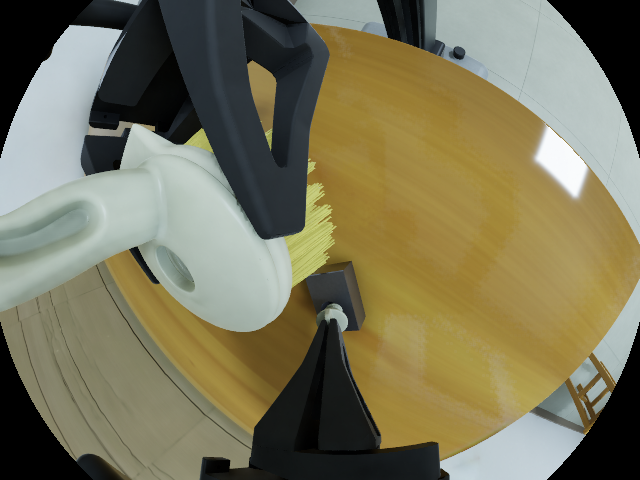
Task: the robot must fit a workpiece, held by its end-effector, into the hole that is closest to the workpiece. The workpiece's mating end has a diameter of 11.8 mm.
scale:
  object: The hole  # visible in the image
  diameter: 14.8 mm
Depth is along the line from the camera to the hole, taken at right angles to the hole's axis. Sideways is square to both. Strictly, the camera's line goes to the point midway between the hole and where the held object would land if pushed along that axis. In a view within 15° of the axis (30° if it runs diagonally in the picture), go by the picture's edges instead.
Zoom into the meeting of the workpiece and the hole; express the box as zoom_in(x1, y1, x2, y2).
zoom_in(290, 250, 390, 350)
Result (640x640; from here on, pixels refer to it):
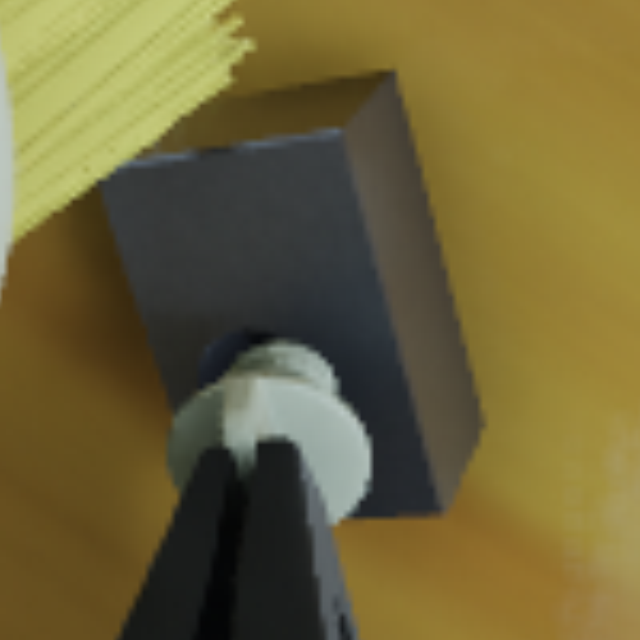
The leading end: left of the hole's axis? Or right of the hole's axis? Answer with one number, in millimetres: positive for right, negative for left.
+1.5
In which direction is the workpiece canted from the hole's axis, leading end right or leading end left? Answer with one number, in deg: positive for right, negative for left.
-13
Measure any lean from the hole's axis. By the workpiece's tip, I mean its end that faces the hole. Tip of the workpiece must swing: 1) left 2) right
2
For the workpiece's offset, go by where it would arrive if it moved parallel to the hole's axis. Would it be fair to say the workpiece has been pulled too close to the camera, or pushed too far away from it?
pulled
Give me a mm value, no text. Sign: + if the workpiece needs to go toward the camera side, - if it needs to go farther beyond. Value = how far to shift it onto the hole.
-3.9
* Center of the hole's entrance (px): (260, 388)
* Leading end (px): (283, 380)
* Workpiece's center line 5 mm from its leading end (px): (279, 405)
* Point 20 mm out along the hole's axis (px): (188, 486)
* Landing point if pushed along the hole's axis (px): (288, 373)
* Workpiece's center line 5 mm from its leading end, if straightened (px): (267, 403)
